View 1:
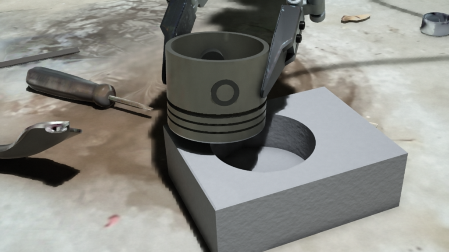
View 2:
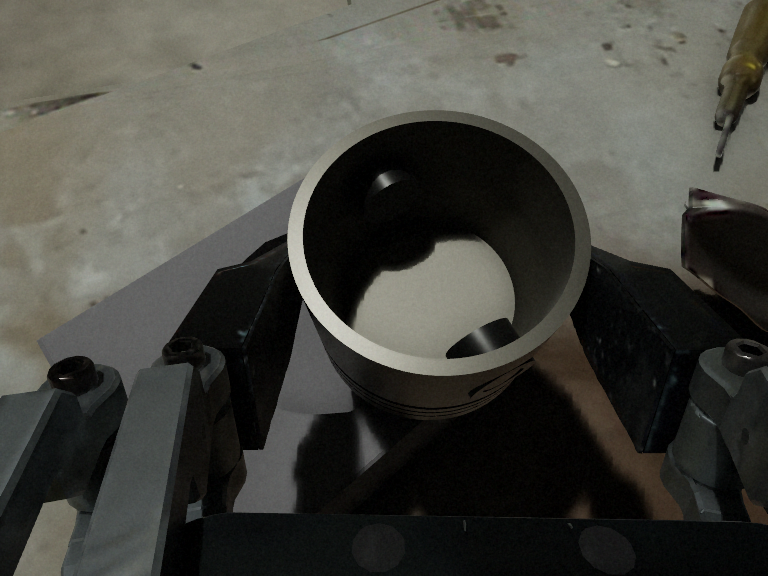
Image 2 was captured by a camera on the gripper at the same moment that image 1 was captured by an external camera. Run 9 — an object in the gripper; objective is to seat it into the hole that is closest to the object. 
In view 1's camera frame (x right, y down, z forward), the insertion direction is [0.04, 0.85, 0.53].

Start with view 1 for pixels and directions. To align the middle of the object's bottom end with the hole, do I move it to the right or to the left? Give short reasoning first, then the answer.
Lower end at (216, 121), hole at (262, 140)
Gap along the axis ≈ 5.9 mm
Pushed straight in, it lands at (216, 129)
Its miss has a component of 45.3 px to the left
Scale that way ≈ 1.6 px/mm
Offset = 45.3 / 1.6 = 28.3 mm
=> right
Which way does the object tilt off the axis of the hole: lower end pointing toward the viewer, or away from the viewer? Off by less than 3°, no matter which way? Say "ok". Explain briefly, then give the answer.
If it were straight, the object would be seen about 59° from end-on
It's seen about 65° from end-on
Its tail end leans 65 - 59 = 6° away from the viewer, so its lower end points toward the viewer
=> toward
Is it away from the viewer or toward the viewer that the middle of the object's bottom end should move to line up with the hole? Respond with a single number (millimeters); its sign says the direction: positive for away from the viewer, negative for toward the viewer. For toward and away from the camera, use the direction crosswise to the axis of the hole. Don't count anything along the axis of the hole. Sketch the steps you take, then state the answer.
View 1: lower end at (216, 121), hole at (262, 140)
View 2: lower end at (425, 313), hole at (322, 310)
Let g be the gap along the axis, d the offset away from view 1's camera, and s the offset to the right in view 1
s ≈ -28.2 mm
In view 1 it looks 11.6 mm out along the axis: 0.83 g + 0.55 d + 0.03 s = 11.6
In view 2 it looks -7.8 mm out along the axis: 0.48 g - 0.87 d - 0.04 s = -7.8
Solving: g = 6.0 mm, d = 13.6 mm
=> -13.6
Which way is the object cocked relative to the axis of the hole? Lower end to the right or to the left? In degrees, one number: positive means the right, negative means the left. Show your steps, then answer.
Lower end at (216, 121)
50 mm back along its center line: (217, 45)
If it were straight, that would be at (212, 48)
The difference has a component of 4.6 px to the right
At about 1.71 px/mm, that's 4.6 / 1.71 = 2.7 mm
Its tail end leans asin(2.7 / 50) = 3° that way, so its lower end points to the left
=> -3
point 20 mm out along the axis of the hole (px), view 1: (262, 112)
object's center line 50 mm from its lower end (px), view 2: (437, 227)
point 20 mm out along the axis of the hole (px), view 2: (314, 276)
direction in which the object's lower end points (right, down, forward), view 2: [0.02, 0.40, 0.92]
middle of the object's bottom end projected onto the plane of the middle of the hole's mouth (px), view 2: (424, 323)
